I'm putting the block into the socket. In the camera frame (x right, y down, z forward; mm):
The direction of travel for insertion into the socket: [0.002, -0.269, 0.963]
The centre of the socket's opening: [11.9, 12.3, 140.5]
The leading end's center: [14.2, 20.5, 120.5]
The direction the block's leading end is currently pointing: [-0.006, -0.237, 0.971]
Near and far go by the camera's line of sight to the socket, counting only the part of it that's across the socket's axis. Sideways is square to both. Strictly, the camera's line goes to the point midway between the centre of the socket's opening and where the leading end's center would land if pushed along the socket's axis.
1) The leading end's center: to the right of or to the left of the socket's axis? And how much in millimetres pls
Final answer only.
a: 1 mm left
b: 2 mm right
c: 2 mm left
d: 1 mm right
b

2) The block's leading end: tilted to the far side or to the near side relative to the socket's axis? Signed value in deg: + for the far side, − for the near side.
2

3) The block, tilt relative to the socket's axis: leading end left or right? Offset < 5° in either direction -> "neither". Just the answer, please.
neither

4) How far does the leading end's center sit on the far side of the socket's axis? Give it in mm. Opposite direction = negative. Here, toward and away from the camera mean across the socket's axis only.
3
